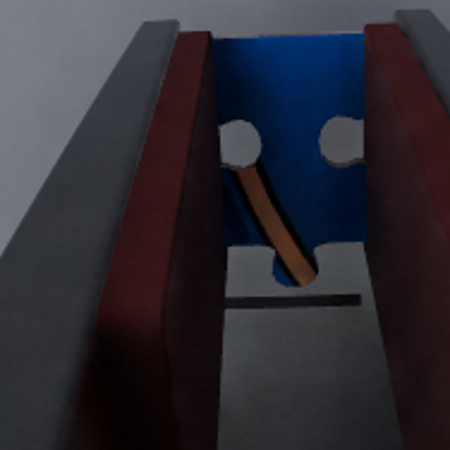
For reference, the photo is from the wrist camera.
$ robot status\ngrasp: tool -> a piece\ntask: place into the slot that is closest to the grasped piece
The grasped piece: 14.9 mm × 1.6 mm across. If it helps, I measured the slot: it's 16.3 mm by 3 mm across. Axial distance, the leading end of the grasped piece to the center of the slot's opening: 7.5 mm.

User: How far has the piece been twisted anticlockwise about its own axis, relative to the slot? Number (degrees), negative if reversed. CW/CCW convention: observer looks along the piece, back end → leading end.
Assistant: -3
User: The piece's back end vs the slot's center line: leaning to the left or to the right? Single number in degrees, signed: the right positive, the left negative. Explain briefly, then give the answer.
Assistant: Leading end at (295,283)
20 mm back along its center line: (287,86)
If it were straight, that would be at (293,86)
The difference has a component of 5.8 px to the left
At about 10.89 px/mm, that's 5.8 / 10.89 = 0.5 mm
Its back end leans asin(0.5 / 20) = 1° that way, so its leading end points to the right
Answer: -1
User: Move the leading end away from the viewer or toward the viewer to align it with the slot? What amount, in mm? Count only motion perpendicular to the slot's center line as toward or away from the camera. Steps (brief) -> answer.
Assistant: Leading end at (295,283), slot at (292,301)
Gap along the axis ≈ 7.5 mm
Pushed straight in, it lands at (296,348)
Its miss has a component of 47.0 px toward the viewer
Scale that way ≈ 4.38 px/mm
Offset = 47.0 / 4.38 = 10.7 mm
Answer: 10.7 mm away
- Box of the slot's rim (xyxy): [220, 293, 364, 309]
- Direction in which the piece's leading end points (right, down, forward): [0.05, 0.97, 0.22]
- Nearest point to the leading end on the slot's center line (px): (291,241)
